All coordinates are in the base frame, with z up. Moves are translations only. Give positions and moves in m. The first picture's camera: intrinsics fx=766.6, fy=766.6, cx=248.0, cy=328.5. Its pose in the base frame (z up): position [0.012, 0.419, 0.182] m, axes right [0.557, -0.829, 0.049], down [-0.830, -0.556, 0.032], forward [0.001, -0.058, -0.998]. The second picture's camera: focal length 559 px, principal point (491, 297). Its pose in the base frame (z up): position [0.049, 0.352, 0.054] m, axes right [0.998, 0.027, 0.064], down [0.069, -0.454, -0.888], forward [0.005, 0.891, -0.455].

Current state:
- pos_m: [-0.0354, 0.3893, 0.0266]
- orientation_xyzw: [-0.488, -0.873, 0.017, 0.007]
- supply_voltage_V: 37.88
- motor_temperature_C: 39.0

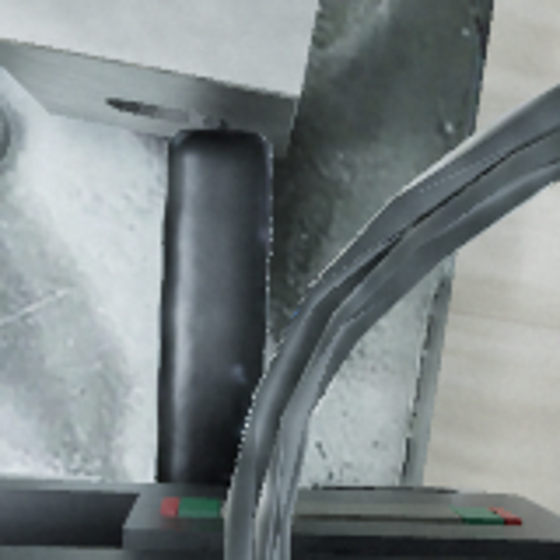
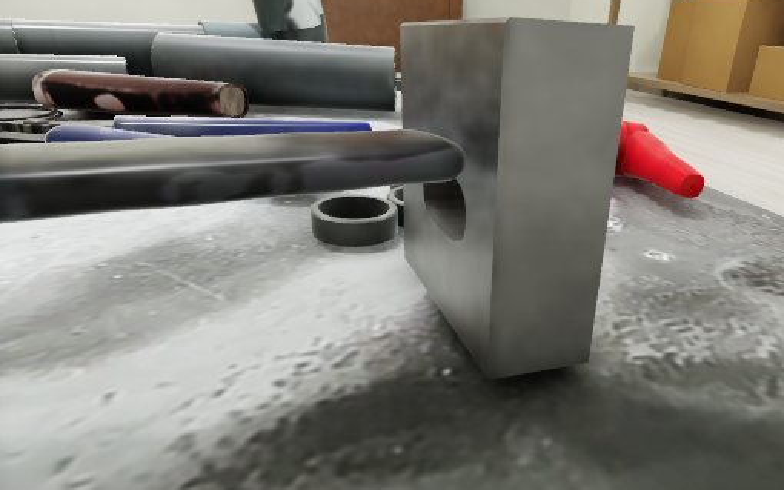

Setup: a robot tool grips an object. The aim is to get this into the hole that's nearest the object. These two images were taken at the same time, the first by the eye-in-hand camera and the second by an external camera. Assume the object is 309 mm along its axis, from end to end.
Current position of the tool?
[-0.0354, 0.3893, 0.0266]
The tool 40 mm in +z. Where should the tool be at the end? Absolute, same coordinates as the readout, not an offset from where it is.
[-0.0354, 0.3893, 0.0666]
